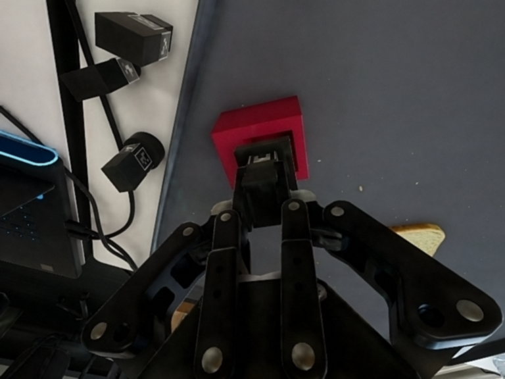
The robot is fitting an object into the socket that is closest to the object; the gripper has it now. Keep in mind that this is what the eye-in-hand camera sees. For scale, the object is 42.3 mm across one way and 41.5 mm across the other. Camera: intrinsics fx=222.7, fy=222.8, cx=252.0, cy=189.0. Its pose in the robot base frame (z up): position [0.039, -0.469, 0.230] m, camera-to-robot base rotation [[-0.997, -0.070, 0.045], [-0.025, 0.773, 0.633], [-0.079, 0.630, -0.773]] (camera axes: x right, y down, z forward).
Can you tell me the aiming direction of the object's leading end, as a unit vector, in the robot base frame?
[-0.01, 0.17, -0.98]
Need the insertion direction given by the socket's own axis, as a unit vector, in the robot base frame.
[0.00, 0.00, -1.00]
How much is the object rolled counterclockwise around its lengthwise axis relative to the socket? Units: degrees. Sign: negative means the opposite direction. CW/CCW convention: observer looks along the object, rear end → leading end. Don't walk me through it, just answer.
0.2
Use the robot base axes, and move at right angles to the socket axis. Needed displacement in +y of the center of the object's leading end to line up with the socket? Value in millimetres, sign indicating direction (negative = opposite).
4
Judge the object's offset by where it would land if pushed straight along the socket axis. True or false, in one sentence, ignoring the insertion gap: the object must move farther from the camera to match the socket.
True, it must move farther from the camera.
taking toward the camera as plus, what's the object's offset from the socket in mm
+4 mm
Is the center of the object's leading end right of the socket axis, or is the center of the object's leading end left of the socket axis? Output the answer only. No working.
Left
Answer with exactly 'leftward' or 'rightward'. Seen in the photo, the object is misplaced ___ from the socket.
leftward
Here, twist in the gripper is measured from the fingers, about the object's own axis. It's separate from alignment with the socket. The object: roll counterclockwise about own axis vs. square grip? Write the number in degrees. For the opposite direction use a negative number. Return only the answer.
1.4
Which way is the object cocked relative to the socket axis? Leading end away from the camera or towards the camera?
Away
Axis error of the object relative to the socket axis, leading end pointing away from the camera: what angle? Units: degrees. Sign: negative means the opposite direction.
9.9
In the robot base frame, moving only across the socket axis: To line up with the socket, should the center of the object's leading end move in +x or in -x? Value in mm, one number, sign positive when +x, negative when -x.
-4
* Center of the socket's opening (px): (271, 156)
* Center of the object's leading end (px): (267, 164)
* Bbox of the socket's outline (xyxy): [242, 129, 298, 178]
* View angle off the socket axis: 30.6°
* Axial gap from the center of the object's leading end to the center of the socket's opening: 21 mm
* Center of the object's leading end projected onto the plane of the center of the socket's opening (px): (268, 151)
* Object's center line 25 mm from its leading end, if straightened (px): (266, 183)
